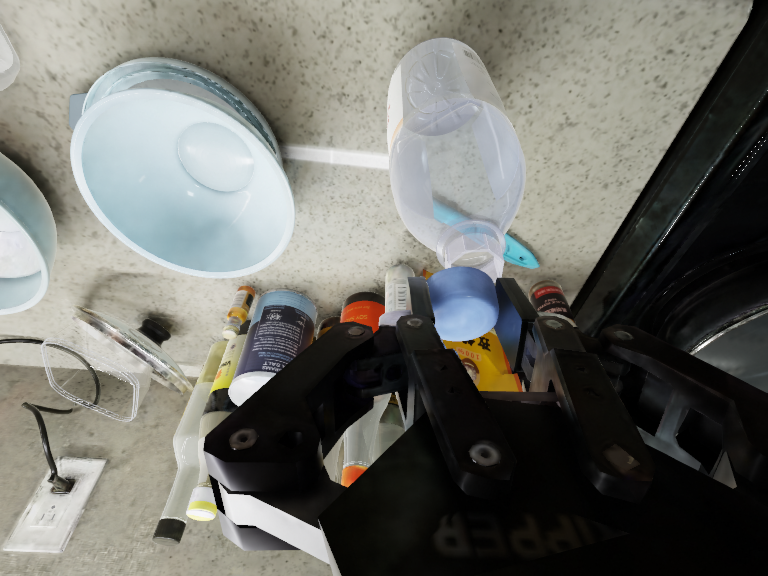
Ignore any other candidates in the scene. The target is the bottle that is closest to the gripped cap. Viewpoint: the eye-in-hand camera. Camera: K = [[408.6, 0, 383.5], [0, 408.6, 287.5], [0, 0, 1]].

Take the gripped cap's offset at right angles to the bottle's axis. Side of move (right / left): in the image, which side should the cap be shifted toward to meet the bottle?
Right
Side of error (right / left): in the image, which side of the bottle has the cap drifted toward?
Left
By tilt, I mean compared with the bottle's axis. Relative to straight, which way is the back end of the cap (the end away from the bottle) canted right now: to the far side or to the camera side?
Far side
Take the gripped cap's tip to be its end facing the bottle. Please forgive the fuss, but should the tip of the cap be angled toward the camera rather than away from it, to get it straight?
No
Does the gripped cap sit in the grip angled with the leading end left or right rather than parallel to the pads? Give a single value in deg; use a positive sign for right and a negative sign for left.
0
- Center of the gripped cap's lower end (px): x=456, y=293
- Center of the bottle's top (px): x=474, y=271
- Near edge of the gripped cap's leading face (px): x=451, y=266
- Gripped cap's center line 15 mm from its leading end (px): x=461, y=320
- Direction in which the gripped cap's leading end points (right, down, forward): [0.01, -0.72, 0.70]
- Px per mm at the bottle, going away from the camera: 1.6
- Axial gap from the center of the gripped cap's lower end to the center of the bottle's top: 1.36 cm
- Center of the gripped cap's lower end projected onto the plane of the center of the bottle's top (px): x=453, y=272
